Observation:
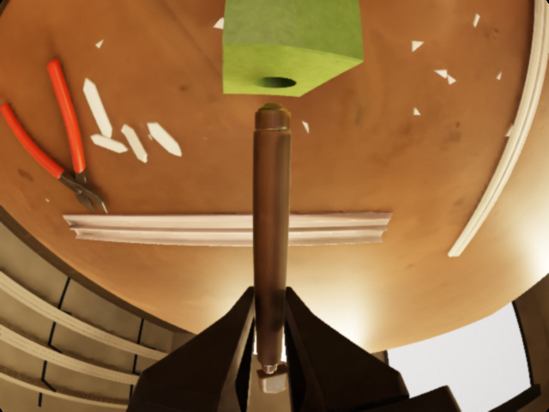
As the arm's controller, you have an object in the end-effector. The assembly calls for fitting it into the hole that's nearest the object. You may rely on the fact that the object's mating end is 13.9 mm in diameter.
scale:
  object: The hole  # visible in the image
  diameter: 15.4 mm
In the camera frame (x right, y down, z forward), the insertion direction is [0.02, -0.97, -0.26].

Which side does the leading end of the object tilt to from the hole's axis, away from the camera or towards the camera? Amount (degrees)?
1° towards

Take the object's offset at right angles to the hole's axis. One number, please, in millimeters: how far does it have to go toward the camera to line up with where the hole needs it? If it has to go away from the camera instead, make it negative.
+5 mm

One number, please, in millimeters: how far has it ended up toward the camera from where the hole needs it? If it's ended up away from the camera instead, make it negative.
-5 mm

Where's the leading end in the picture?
(272, 104)

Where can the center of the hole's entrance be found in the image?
(274, 83)

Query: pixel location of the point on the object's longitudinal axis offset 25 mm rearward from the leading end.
(271, 170)

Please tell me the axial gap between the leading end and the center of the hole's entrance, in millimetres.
7

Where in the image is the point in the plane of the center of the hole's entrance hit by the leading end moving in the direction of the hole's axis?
(273, 86)

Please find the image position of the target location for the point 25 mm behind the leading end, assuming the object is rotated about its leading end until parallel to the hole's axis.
(271, 170)
